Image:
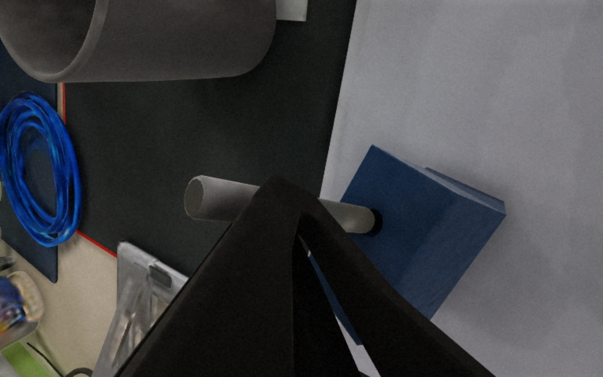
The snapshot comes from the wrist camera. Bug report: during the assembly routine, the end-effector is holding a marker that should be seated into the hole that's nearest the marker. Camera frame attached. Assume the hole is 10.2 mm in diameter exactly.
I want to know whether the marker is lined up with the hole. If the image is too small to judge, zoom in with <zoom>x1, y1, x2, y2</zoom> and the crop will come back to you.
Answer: <zoom>320, 170, 420, 270</zoom>
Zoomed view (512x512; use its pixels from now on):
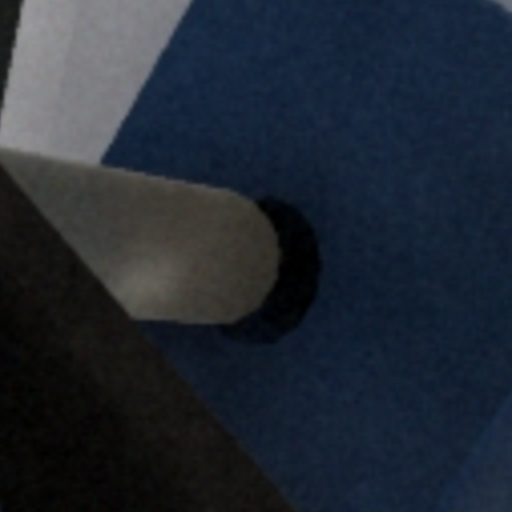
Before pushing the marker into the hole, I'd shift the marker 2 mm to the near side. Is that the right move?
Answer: Not yet. Swing the marker's tail end 3° toward the top of the picture and 9° to the far side, pivoting on its leading end. Then make that move, and slide it straight in.
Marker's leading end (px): (225, 257)
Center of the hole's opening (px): (258, 271)
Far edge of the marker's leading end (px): (169, 245)
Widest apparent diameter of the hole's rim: 149 px
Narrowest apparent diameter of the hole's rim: 118 px
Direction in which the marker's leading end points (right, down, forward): [0.67, 0.14, 0.73]
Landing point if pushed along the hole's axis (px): (233, 259)
